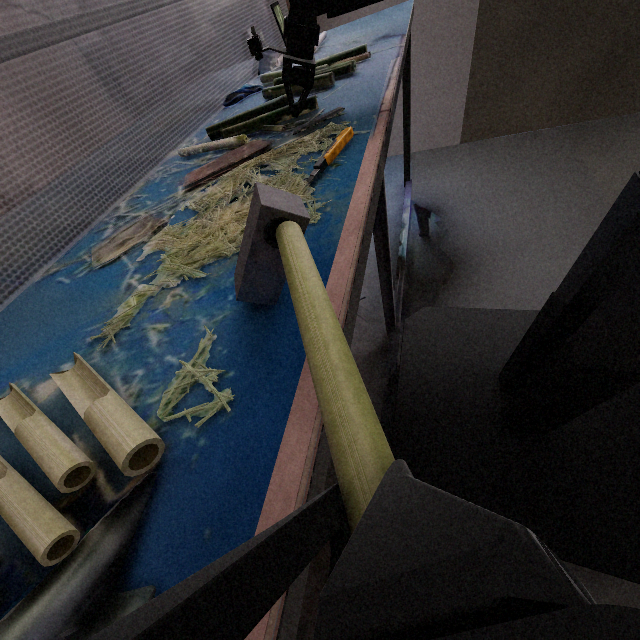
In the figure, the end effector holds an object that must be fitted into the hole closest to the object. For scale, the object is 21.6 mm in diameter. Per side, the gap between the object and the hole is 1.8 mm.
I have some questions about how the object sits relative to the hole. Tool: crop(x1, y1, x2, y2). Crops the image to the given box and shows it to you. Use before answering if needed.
crop(240, 190, 370, 320)
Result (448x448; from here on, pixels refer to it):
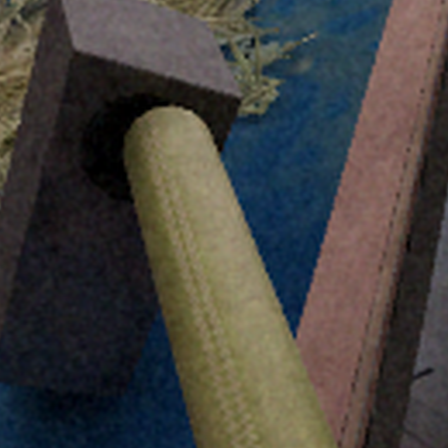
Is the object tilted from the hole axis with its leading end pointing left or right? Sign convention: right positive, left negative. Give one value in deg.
0
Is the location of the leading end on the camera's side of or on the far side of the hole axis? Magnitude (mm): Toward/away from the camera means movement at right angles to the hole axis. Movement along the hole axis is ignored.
camera's side, 0.3 mm
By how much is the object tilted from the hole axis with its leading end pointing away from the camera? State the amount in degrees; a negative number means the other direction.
3
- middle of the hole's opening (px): (140,150)
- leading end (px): (168,150)
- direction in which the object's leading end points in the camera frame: [-0.24, -0.70, 0.68]
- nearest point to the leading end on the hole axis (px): (142,159)
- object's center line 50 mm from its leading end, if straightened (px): (213,281)
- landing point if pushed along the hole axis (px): (165,141)
